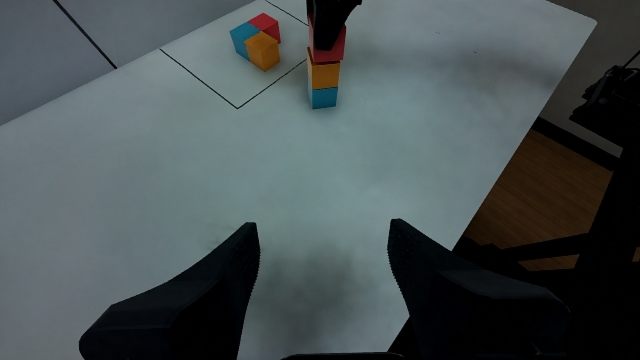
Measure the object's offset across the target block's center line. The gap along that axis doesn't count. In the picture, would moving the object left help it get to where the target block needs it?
Yes

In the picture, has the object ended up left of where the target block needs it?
No

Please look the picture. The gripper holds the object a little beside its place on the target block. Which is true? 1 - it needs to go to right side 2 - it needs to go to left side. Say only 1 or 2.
2

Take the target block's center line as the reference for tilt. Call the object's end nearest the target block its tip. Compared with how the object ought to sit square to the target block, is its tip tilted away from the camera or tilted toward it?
Toward it

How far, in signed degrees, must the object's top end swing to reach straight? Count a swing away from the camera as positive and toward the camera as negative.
-4°

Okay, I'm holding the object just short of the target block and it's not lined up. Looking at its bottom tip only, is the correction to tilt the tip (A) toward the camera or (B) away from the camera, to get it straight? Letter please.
B
